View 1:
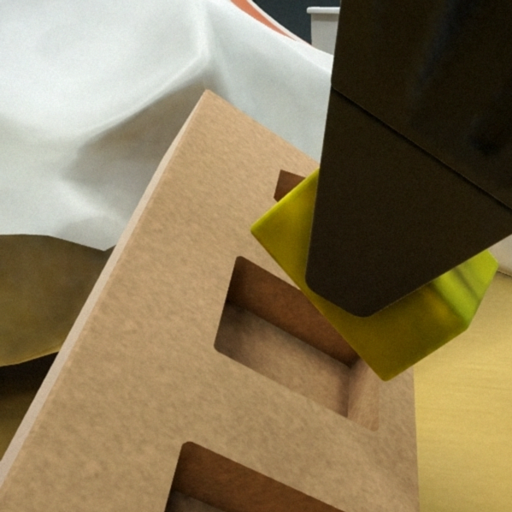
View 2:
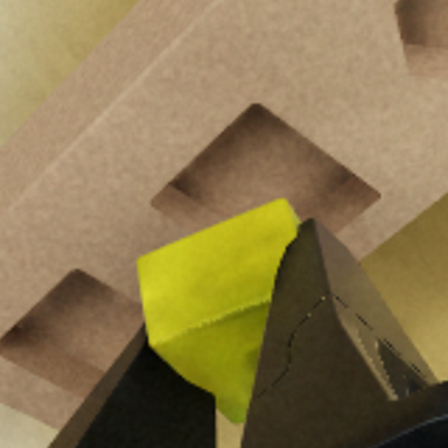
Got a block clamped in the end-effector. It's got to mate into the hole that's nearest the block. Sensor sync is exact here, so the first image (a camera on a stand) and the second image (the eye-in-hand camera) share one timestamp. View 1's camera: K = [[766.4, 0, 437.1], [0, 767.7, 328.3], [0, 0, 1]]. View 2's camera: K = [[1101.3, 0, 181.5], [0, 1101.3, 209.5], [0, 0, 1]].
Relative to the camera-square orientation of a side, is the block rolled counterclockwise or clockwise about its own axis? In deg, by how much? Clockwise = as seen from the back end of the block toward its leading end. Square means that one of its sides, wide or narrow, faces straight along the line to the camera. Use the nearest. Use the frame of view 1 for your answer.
Counterclockwise, 3.7°
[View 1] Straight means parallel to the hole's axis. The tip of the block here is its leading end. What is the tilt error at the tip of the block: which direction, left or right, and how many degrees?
Left, 8.8°
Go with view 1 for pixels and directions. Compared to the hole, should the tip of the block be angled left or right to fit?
Right.
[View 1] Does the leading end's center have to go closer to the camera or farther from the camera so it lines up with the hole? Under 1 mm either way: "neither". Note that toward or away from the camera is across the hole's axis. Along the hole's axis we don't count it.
Farther
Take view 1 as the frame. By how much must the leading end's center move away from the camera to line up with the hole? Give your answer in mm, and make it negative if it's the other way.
+5.4
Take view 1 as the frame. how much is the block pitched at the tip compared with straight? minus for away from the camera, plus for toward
-2.5°
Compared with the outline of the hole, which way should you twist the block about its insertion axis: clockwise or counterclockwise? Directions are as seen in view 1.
Twist it counterclockwise.
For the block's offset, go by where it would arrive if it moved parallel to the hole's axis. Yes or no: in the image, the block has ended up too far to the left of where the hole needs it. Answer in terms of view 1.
Yes
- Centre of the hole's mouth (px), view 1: (305, 341)
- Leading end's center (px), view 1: (346, 276)
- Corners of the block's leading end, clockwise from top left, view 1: (242, 229), (313, 181), (428, 314), (383, 386)
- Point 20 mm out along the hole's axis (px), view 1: (368, 268)
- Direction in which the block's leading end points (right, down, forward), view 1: [-0.72, 0.51, 0.46]
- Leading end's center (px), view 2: (247, 274)
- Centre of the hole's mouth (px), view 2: (265, 198)
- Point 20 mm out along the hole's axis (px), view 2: (281, 274)
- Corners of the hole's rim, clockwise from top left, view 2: (144, 202), (255, 100), (385, 195), (274, 284)
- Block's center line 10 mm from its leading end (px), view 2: (255, 322)
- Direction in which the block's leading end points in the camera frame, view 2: [-0.11, -0.75, 0.65]
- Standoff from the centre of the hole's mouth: 18.8 mm
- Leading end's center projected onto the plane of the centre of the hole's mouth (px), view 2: (234, 204)
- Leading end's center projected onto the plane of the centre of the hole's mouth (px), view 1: (286, 347)
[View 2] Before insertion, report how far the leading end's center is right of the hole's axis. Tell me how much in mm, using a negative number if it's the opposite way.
-5.8
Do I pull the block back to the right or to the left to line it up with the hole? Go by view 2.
right
